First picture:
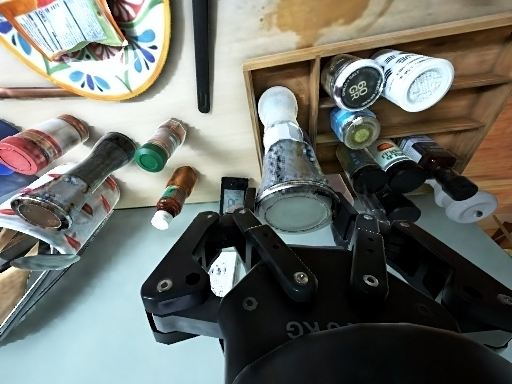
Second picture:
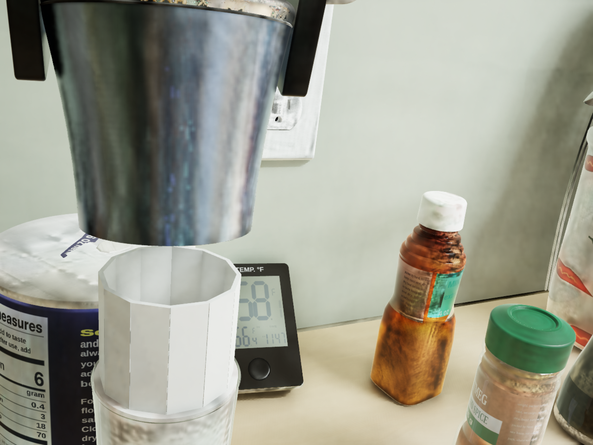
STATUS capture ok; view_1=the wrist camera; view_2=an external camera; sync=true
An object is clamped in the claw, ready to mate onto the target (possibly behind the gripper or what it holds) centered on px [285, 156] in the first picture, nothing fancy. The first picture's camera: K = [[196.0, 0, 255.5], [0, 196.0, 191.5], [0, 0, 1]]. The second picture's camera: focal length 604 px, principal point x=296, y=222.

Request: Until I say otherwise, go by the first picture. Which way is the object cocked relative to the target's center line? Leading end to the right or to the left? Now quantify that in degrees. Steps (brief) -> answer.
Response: Leading end at x=289, y=161
50 mm back along its center line: x=294, y=203
If it were straight, that would be at x=295, y=196
The difference has a component of 2.5 px to the left
At about 1.32 px/mm, that's 2.5 / 1.32 = 1.9 mm
Its back end leans asin(1.9 / 50) = 2° that way, so its leading end points to the right
Answer: right, 2°

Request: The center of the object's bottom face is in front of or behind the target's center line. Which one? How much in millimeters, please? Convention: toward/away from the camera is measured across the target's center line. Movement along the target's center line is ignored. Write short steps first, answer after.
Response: The first picture: leading end at x=289, y=161, target at x=285, y=156
The second picture: leading end at x=168, y=224, target at x=171, y=273
Let g be the gap along the axis, d the offset away from the first picture's camera, and s the offset to the right in the first picture
s ≈ 3.1 mm
In the first picture it looks 5.7 mm out along the axis: 0.51 g + 0.86 d - 0.01 s = 5.7
In the second picture it looks 13.6 mm out along the axis: 0.89 g + 0.41 d - 0.17 s = 13.6
Solving: g = 17.6 mm, d = -3.8 mm
Answer: in front, 3.8 mm

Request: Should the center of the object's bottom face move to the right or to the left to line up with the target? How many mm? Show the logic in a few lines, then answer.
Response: Leading end at x=289, y=161, target at x=285, y=156
Gap along the axis ≈ 17.5 mm
Pushed straight on, it lands at x=287, y=152
Its miss has a component of 3.1 px to the right
Scale that way ≈ 0.99 px/mm
Offset = 3.1 / 0.99 = 3.1 mm
Answer: left, 3.1 mm

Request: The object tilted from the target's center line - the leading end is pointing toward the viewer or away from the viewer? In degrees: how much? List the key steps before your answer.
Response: If it were straight, the object would be seen about 32° from end-on
It's seen about 41° from end-on
Its back end leans 41 - 32 = 9° away from the viewer, so its leading end points toward the viewer
Answer: toward, 9°

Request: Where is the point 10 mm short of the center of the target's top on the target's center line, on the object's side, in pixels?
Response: x=286, y=161

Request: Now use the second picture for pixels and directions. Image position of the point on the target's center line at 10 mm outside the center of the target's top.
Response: x=172, y=242

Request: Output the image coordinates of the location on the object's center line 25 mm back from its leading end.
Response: x=169, y=135

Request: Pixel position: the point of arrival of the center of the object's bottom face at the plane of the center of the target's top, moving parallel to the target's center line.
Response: x=166, y=280
